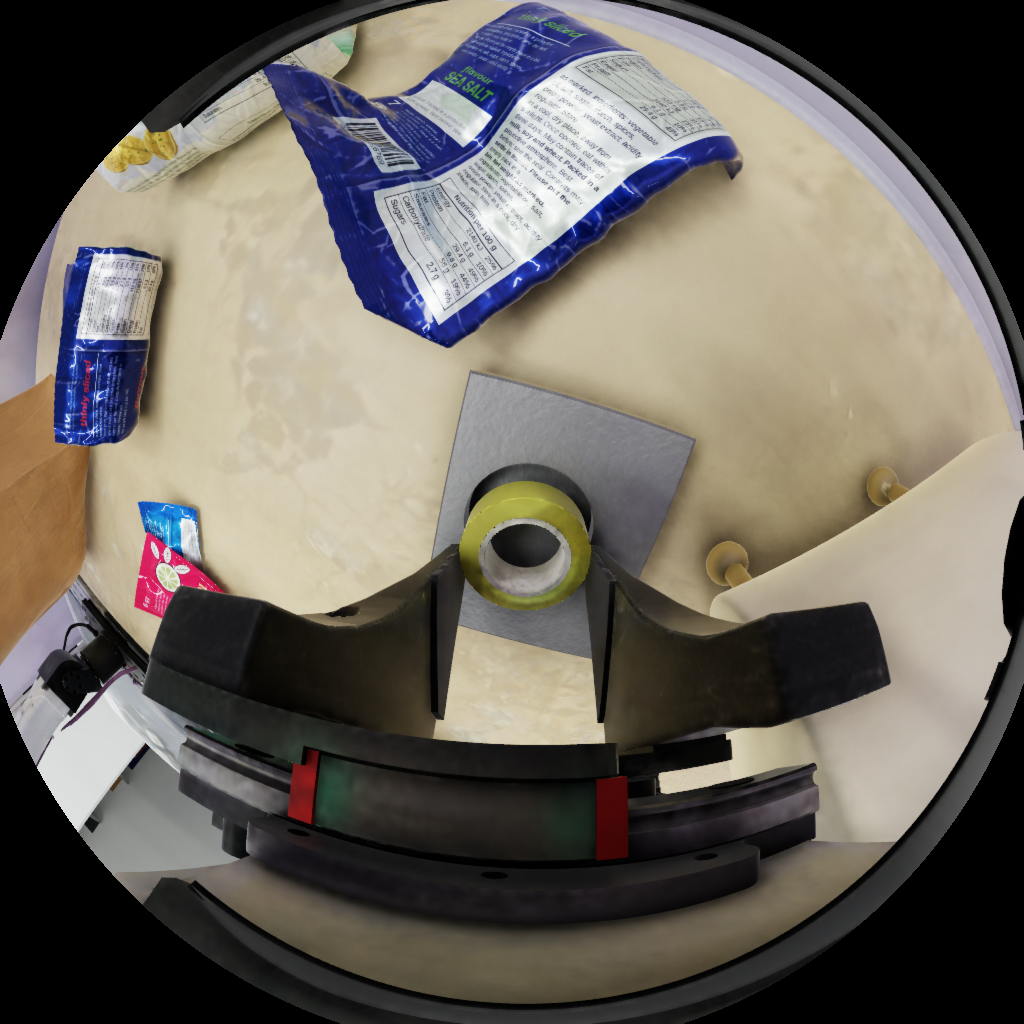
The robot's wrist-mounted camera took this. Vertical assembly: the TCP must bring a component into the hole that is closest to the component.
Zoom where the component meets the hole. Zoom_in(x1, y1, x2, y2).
zoom_in(440, 400, 700, 660)
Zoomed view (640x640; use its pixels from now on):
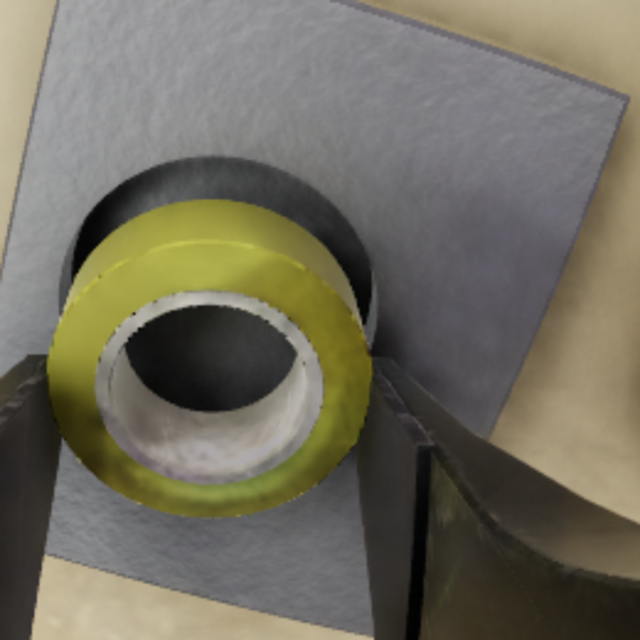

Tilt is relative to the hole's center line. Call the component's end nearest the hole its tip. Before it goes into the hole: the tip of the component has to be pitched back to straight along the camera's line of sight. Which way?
Away from the lens

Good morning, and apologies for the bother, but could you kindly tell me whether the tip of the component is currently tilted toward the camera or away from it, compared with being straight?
Toward

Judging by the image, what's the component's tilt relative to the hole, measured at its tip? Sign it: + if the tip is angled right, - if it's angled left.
-4°

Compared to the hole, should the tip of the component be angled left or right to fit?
Right.

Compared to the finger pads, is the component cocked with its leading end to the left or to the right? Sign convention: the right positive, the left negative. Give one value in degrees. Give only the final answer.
0

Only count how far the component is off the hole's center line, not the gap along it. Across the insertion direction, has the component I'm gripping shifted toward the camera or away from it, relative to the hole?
It has shifted away from the camera.
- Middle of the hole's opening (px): (216, 313)
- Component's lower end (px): (211, 338)
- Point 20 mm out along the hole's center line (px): (206, 368)
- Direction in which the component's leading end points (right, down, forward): [0.05, -0.42, 0.91]
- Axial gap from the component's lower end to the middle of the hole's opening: 2.7 mm
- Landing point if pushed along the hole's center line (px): (212, 331)
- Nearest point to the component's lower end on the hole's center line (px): (215, 319)
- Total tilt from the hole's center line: 4°
